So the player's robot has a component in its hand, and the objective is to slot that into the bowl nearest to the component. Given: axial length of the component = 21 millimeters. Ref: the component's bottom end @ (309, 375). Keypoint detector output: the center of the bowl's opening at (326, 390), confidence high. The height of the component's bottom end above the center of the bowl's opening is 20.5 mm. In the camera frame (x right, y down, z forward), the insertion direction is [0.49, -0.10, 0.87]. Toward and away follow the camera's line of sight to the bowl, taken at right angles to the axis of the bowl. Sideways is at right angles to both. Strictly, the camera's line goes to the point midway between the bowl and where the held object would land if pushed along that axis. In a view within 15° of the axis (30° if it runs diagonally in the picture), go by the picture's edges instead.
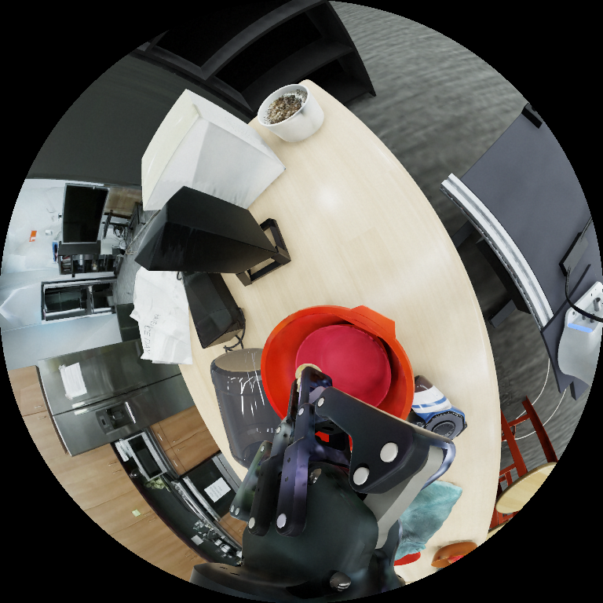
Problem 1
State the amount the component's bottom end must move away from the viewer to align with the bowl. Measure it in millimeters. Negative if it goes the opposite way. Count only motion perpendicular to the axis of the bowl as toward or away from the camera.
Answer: +14

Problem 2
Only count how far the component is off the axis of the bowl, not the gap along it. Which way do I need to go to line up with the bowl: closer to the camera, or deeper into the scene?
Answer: Deeper into the scene.

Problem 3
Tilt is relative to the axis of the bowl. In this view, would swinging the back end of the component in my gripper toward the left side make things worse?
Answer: No

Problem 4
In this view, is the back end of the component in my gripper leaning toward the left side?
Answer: No
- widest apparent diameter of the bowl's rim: 149 px
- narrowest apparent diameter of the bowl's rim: 124 px
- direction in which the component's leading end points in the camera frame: [0.24, -0.20, 0.95]
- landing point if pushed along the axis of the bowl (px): (320, 365)
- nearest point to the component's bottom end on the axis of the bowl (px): (316, 402)
